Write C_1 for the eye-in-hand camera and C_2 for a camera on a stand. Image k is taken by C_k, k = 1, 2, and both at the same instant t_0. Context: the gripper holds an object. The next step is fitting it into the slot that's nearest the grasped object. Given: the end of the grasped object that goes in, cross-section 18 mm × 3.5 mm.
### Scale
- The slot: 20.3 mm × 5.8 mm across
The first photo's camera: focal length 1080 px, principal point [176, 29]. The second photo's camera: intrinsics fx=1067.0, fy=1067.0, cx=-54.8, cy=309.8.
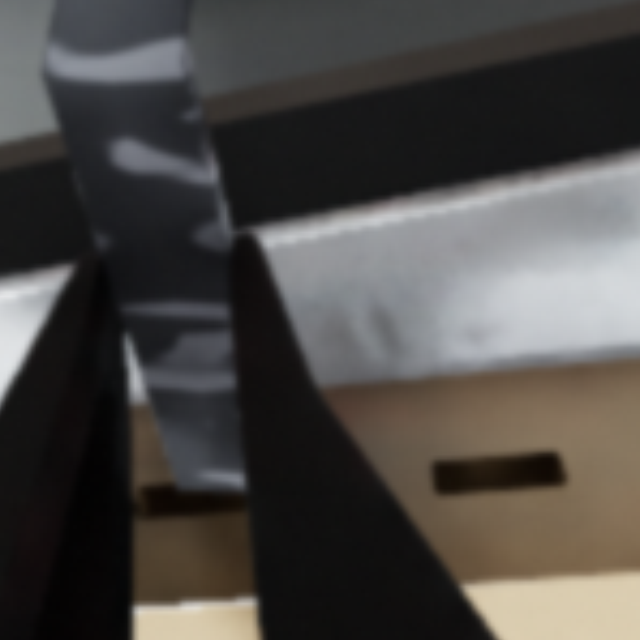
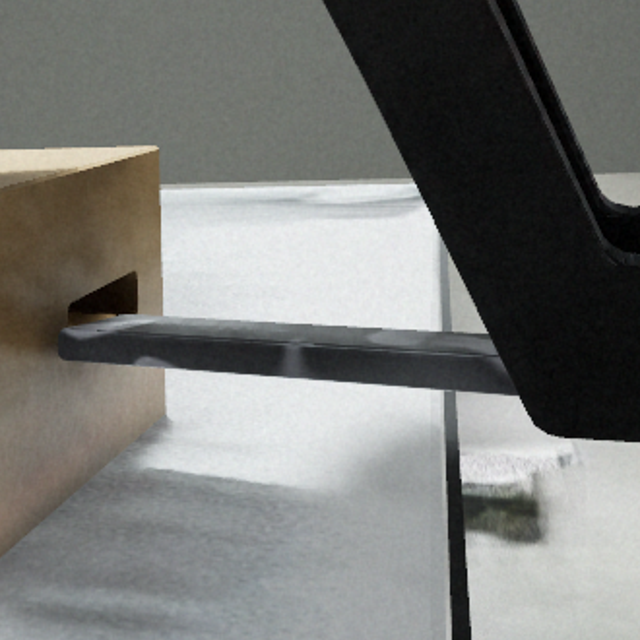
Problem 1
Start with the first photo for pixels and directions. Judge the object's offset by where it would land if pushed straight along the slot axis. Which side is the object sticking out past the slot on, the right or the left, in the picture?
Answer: right
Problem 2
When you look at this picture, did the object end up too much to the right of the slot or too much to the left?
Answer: right
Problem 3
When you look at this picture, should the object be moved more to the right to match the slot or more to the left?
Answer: left
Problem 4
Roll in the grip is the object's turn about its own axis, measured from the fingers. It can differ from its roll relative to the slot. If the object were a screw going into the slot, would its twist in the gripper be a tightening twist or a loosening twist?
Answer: It would be a tightening twist of 9 degrees.
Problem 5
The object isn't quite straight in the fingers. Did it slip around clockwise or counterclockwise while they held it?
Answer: It slipped around clockwise, 9 degrees.
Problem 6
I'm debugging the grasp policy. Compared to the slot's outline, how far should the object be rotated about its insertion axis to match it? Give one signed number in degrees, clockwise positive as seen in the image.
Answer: -8°
